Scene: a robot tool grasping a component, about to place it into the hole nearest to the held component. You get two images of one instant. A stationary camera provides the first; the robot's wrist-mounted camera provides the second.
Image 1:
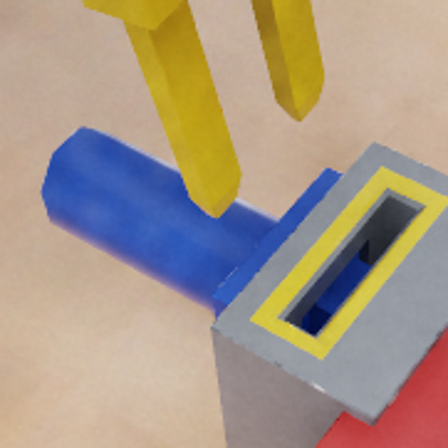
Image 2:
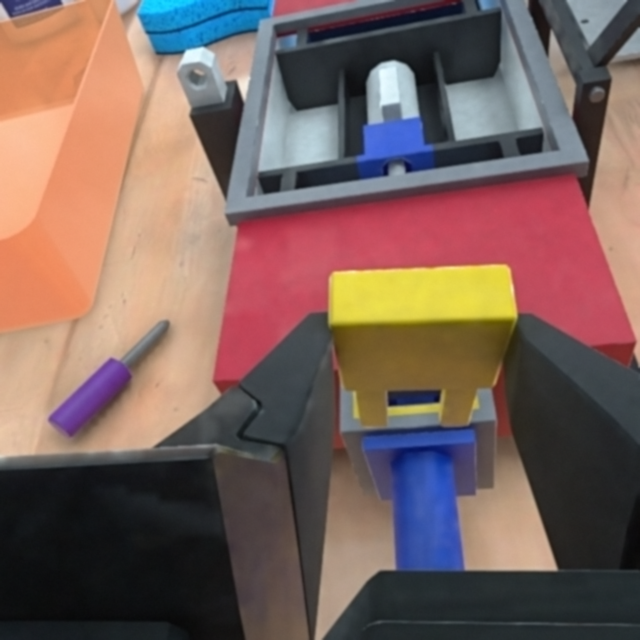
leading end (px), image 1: [265, 158]
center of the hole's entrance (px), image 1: [353, 257]
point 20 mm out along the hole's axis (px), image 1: [360, 151]
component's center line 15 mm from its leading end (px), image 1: [240, 69]
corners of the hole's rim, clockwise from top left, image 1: [386, 185], [425, 203], [316, 337], [276, 315]
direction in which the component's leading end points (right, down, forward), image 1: [0.22, 0.47, 0.86]
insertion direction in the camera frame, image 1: [0.05, 0.47, 0.88]
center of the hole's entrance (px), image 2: [413, 394]
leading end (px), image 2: [413, 424]
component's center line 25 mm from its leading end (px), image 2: [415, 383]
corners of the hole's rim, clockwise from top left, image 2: [363, 388], [464, 379], [467, 400], [363, 409]
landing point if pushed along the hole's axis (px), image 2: [416, 443]
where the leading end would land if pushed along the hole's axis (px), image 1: [267, 212]
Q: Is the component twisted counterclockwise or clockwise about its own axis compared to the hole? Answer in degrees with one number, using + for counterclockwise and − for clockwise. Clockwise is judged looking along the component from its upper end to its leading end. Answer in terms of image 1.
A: -1
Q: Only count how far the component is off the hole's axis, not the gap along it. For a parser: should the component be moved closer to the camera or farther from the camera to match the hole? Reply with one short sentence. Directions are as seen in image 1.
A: It should be moved closer to the camera.
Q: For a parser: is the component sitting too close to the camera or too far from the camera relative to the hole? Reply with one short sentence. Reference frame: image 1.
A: It is too far from the camera.
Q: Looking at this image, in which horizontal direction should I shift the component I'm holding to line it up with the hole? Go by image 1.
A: To the right.
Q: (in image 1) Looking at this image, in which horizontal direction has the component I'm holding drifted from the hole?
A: To the left.
